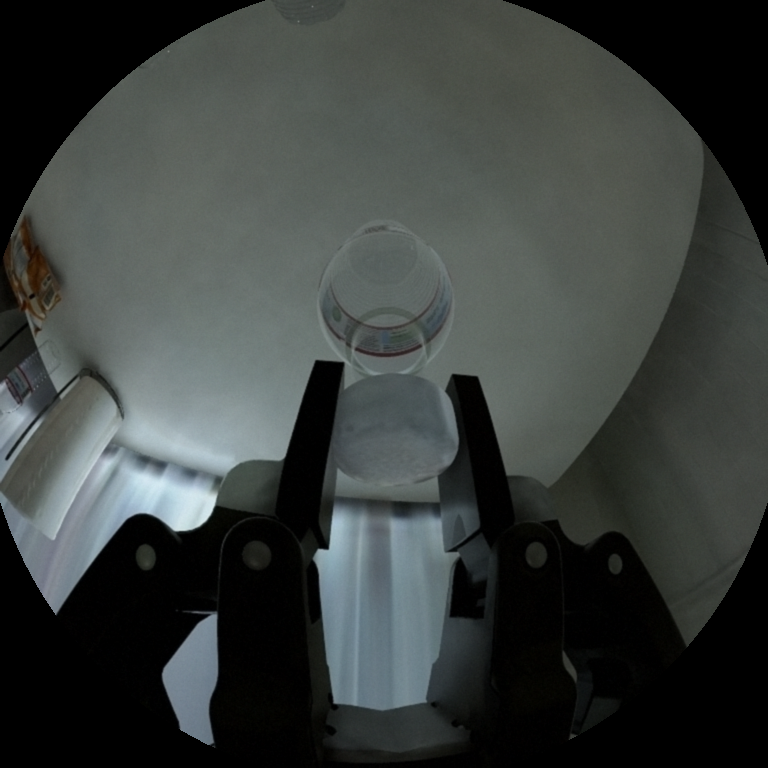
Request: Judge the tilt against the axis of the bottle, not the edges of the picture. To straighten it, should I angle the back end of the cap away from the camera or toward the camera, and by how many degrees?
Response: Toward the camera, 5.4 degrees
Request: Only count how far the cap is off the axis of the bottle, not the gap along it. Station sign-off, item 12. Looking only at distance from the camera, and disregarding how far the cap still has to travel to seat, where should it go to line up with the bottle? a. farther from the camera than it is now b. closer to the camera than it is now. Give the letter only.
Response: b
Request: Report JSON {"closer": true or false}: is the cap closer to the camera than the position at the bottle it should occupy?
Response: {"closer": false}
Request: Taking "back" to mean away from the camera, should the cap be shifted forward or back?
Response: forward
